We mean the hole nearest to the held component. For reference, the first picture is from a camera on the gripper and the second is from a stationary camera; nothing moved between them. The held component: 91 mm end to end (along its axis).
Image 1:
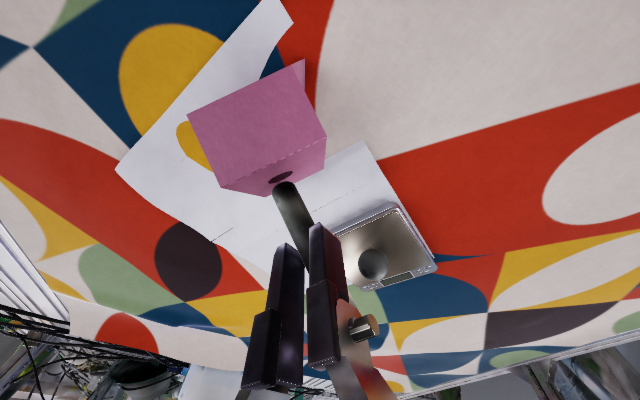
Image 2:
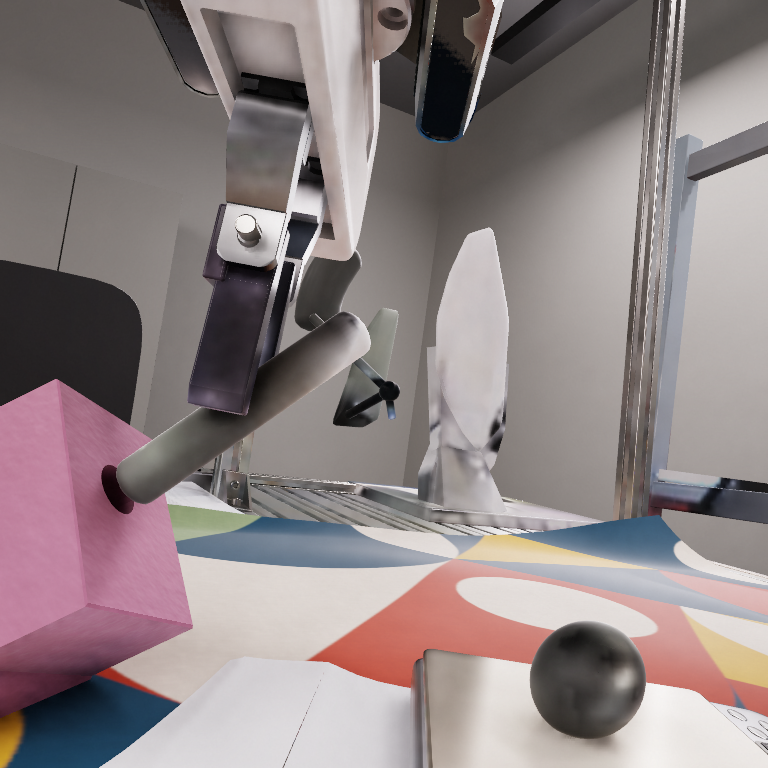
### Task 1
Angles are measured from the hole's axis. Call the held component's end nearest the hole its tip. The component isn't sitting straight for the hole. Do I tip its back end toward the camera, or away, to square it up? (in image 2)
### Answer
Toward
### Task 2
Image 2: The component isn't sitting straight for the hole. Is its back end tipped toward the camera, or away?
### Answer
Away
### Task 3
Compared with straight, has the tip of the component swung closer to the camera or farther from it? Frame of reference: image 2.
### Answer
closer
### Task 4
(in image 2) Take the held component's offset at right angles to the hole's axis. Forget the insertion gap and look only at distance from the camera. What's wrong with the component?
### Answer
Too close to the camera.
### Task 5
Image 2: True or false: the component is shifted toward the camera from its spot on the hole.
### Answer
True
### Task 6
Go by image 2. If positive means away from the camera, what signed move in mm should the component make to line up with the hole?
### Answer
+3.2 mm
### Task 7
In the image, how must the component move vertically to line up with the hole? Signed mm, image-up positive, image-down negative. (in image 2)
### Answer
+1.1 mm
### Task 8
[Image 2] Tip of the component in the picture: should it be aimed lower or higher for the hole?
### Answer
higher
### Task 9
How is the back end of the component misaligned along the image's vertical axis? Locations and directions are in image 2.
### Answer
Tilted up
